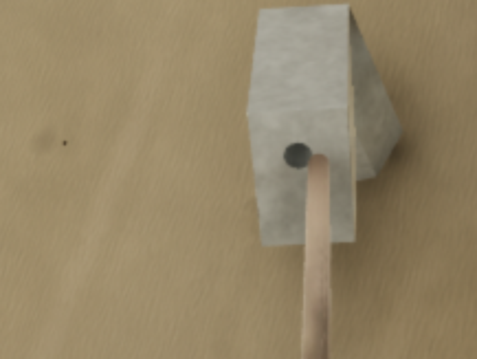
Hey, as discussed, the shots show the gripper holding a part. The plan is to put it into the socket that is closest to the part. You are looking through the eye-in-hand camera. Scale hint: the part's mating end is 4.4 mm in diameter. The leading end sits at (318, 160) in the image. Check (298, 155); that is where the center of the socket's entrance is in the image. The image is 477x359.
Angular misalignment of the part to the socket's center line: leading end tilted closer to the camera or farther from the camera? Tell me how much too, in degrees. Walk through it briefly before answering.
If it were straight, the part would be seen about 29° from end-on
It's seen about 37° from end-on
Its tail end leans 37 - 29 = 8° farther from the camera, so its leading end points closer to the camera
Final answer: closer, 8°
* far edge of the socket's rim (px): (297, 168)
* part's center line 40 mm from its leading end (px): (316, 307)
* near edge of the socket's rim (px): (298, 142)
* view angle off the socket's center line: 29°
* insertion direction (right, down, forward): [0.03, -0.65, 0.76]
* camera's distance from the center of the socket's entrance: 26.1 cm
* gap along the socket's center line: 0.5 mm
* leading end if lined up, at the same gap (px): (298, 157)
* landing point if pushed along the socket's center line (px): (318, 158)
